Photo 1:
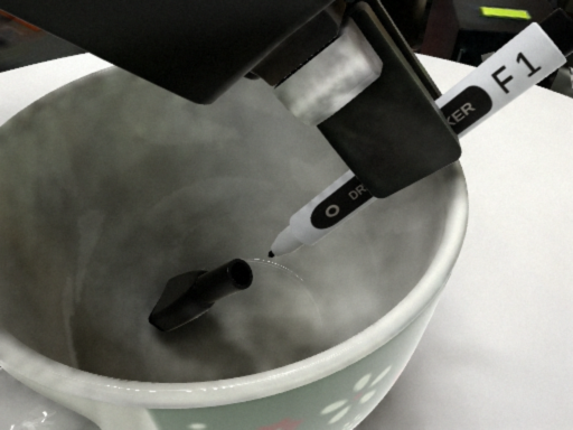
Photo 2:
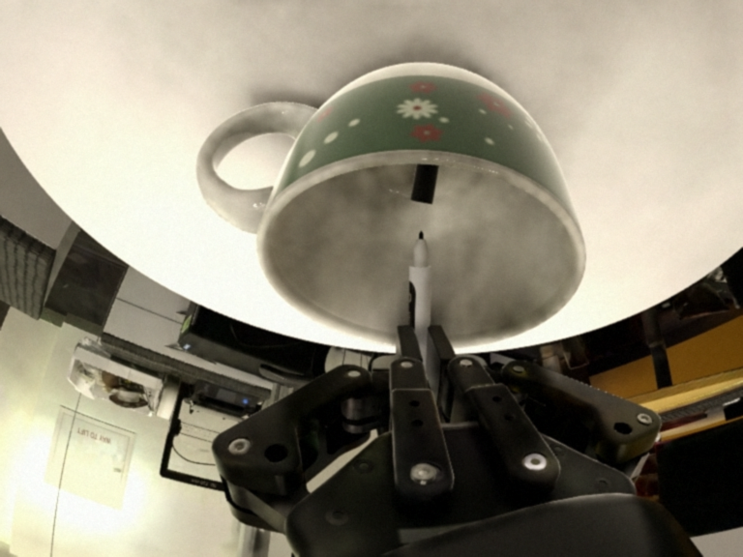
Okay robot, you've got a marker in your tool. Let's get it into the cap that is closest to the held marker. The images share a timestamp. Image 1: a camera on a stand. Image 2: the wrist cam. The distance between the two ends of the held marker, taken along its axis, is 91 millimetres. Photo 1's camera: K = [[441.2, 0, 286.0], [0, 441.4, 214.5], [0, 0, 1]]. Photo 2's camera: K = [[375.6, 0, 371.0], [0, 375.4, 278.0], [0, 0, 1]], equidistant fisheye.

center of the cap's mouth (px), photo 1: [240, 273]
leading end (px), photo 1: [267, 256]
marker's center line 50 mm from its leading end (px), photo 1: [398, 157]
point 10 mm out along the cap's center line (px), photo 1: [261, 264]
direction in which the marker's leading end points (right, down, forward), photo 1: [-0.64, 0.52, 0.56]
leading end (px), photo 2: [421, 230]
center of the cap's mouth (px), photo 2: [421, 202]
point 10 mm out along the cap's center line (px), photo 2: [417, 224]
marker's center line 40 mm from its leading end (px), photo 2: [419, 319]
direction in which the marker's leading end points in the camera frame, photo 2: [0.01, -0.99, -0.12]
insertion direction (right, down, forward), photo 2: [0.17, -0.96, -0.21]
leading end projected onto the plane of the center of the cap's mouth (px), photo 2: [426, 203]
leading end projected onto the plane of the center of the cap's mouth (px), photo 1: [243, 268]
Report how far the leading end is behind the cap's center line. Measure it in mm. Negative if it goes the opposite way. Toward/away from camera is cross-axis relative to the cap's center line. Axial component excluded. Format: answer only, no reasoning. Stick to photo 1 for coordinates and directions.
1.9
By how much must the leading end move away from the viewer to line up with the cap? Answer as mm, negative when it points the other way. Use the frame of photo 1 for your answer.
-1.9
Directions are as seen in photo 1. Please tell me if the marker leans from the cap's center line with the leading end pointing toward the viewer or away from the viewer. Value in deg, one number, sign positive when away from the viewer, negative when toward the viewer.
-4
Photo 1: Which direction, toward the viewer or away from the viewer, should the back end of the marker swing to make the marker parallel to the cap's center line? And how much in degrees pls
toward, 4°
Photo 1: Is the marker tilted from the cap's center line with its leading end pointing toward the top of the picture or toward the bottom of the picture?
down
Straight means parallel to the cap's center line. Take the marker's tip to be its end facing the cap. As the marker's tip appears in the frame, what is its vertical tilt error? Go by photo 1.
Tip tilted down
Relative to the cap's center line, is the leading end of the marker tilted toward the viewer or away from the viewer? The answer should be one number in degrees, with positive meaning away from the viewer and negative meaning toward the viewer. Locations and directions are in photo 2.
4
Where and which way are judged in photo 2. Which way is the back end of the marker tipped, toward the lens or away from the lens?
Toward the lens
